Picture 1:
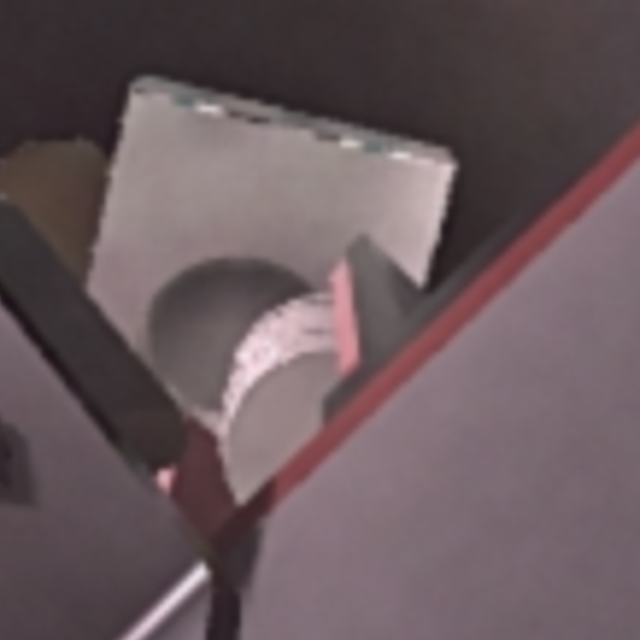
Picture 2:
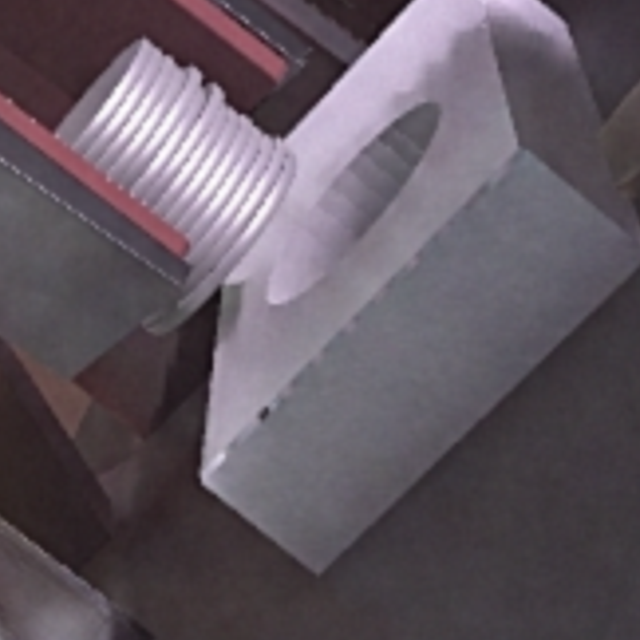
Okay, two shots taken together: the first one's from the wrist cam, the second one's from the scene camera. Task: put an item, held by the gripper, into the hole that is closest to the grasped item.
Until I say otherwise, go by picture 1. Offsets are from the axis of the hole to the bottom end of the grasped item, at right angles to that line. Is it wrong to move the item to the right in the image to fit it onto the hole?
Yes
